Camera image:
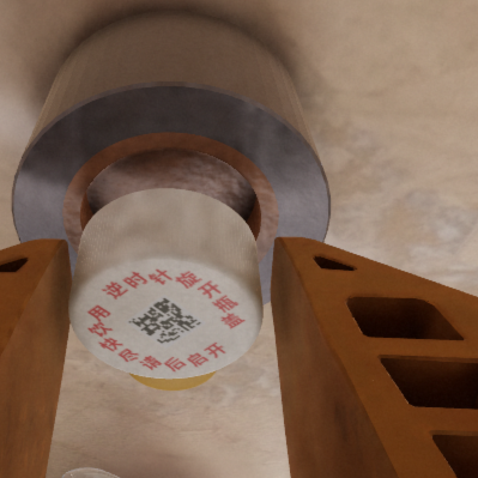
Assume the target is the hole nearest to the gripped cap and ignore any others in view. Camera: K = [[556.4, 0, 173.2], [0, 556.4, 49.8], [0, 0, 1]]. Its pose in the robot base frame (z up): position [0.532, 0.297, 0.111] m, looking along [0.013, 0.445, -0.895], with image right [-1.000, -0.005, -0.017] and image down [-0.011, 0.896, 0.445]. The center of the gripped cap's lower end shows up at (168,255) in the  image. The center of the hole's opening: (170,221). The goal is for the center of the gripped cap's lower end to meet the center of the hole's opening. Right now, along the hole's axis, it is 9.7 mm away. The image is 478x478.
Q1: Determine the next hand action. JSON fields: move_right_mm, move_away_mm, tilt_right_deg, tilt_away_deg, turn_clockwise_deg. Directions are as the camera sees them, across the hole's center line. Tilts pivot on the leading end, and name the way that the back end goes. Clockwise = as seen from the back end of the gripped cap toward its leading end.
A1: {"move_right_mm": 0.2, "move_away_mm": 1.6, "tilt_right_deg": 0, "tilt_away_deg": -2, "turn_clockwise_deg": 0}

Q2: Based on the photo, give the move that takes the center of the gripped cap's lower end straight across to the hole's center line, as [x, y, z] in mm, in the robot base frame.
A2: [-0.2, 1.6, 0.0]

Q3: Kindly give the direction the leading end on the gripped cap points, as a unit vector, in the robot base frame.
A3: [-0.01, -0.03, -1.00]

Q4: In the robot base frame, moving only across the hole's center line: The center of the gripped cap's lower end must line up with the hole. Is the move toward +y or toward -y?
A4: +y

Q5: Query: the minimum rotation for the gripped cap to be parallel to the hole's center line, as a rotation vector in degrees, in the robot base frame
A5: [2, -1, 0]
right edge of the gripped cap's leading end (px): (256,258)
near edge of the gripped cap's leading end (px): (170,187)
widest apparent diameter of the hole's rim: 181 px
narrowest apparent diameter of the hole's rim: 137 px
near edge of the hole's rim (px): (172,147)
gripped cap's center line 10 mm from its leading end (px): (165,306)
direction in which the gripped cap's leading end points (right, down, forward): [0.03, -0.47, 0.88]
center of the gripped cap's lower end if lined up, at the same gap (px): (169,261)
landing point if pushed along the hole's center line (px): (169,215)
